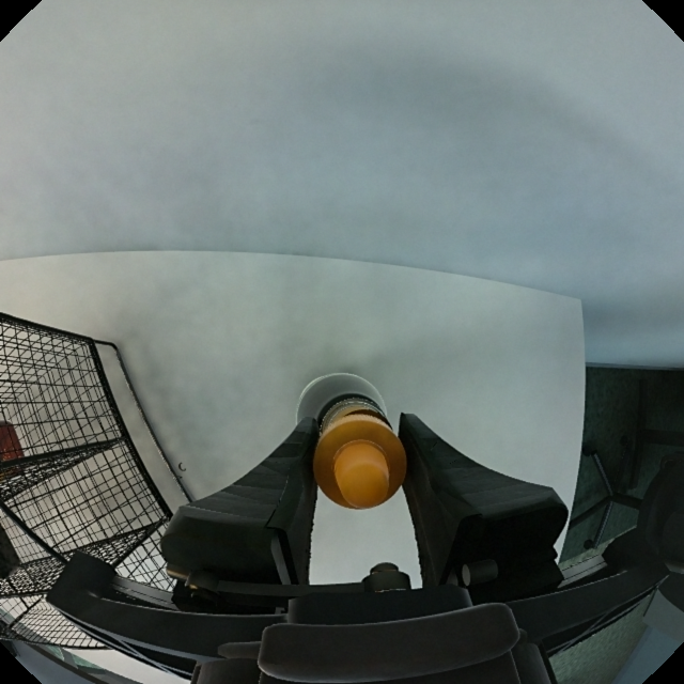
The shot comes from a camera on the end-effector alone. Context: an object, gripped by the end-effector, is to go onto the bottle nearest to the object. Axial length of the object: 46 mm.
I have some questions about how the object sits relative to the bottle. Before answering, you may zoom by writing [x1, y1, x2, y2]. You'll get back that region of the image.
[290, 370, 450, 530]
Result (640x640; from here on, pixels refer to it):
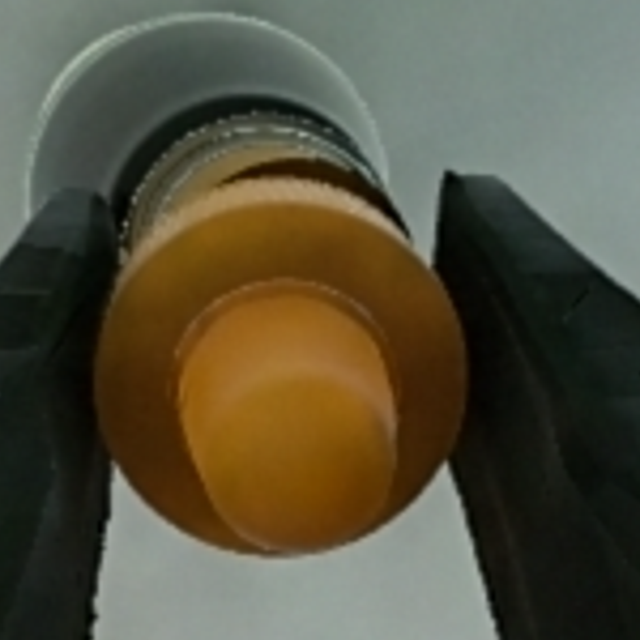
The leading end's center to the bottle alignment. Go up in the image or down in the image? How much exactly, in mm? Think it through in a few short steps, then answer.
Leading end at [273, 343], bottle at [292, 284]
Gap along the axis ≈ 6.0 mm
Pushed straight on, it lands at [263, 329]
Its miss has a component of 43.6 px down in the image
Scale that way ≈ 9.77 px/mm
Offset = 43.6 / 9.77 = 4.5 mm
Answer: Up, 4.5 mm
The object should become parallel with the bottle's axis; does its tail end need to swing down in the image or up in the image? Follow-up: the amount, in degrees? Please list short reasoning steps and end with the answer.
Leading end at [273, 343]
30 mm back along its center line: [292, 422]
If it were straight, that would be at [346, 444]
The difference has a component of 23.9 px up in the image
At about 13.08 px/mm, that's 23.9 / 13.08 = 1.8 mm
Its tail end leans asin(1.8 / 30) = 3° that way, so its leading end points down in the image
Answer: Down, 3 degrees
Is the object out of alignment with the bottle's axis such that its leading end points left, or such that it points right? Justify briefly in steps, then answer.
Leading end at [273, 343]
30 mm back along its center line: [292, 422]
If it were straight, that would be at [346, 444]
The difference has a component of 53.3 px left
At about 13.94 px/mm, that's 53.3 / 13.94 = 3.8 mm
Its tail end leans asin(3.8 / 30) = 7° that way, so its leading end points right
Answer: Right
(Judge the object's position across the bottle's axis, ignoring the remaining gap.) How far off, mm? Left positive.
2.9 mm
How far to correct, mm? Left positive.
-2.9 mm
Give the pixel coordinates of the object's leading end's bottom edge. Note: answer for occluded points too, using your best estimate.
[272, 502]
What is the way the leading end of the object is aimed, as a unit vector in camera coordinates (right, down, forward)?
[0.01, 0.17, 0.98]
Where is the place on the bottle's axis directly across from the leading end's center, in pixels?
[304, 297]
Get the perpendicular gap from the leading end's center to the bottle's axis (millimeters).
5.3 mm
